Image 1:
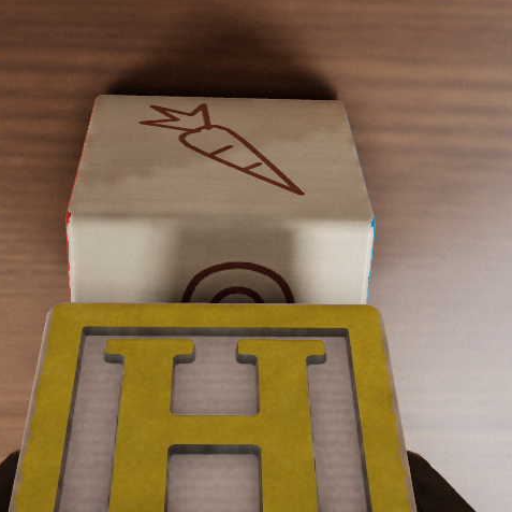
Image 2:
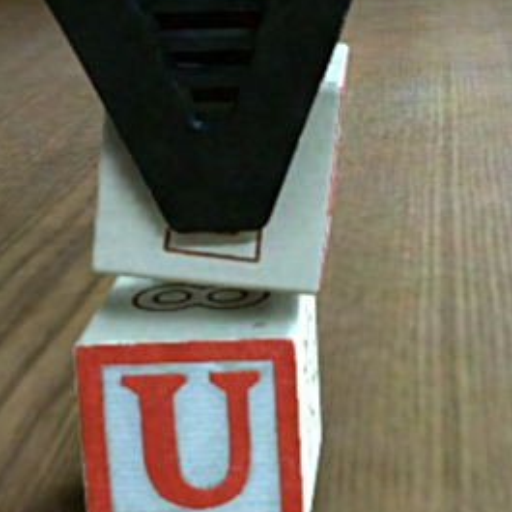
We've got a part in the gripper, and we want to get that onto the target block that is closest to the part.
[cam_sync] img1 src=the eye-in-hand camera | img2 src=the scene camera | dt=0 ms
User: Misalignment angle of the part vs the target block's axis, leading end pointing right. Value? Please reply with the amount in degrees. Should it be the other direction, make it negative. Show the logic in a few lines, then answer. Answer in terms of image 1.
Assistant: Leading end at (215, 414)
10 mm back along its center line: (214, 501)
If it were straight, that would be at (215, 489)
The difference has a component of 1.0 px left
At about 11.27 px/mm, that's 1.0 / 11.27 = 0.1 mm
Its tail end leans asin(0.1 / 10) = 1° that way, so its leading end points right
=> +1
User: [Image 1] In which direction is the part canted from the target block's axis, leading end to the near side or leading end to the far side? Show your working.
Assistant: If it were straight, the part would be seen about 40° from end-on
It's seen about 49° from end-on
Its tail end leans 49 - 40 = 9° to the far side, so its leading end points to the near side
=> Near side
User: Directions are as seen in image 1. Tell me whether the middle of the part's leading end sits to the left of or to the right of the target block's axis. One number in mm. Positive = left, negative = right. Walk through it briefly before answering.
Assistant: Leading end at (215, 414), target block at (217, 345)
Gap along the axis ≈ 7.2 mm
Pushed straight on, it lands at (215, 368)
Its miss has a component of 2.7 px left
Scale that way ≈ 9.79 px/mm
Offset = 2.7 / 9.79 = 0.3 mm
=> +0.3
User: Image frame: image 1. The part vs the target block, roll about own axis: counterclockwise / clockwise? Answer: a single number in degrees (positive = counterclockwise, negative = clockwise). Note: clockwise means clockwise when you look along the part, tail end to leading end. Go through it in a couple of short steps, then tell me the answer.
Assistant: Across its leading end, its midline runs from (61, 414) to (367, 415)
Matched to the target block, that would run from (61, 412) to (367, 417)
So it's rolled about 1° counterclockwise
=> +1
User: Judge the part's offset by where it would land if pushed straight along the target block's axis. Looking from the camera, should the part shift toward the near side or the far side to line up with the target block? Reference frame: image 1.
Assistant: Near side
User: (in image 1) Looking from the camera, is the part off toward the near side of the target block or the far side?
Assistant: Far side
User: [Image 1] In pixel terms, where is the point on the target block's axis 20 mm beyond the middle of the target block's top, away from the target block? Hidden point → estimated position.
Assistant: (218, 488)
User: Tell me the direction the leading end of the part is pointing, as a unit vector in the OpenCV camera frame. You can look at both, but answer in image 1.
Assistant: [-0.02, -0.58, 0.81]
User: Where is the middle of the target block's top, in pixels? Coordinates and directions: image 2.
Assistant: (200, 300)
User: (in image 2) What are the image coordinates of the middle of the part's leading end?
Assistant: (217, 252)
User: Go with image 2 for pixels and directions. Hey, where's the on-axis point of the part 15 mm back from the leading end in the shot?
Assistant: (227, 150)
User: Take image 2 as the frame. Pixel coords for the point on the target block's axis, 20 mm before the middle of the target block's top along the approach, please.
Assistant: (192, 165)
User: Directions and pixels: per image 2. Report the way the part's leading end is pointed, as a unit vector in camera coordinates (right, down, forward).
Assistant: [-0.13, 0.97, 0.21]
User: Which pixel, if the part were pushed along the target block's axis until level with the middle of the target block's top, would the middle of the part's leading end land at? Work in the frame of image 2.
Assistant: (220, 300)
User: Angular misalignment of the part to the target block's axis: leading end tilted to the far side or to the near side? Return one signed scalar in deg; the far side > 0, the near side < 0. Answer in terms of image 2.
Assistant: +2
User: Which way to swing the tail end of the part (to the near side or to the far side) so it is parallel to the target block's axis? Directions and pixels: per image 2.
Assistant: Far side
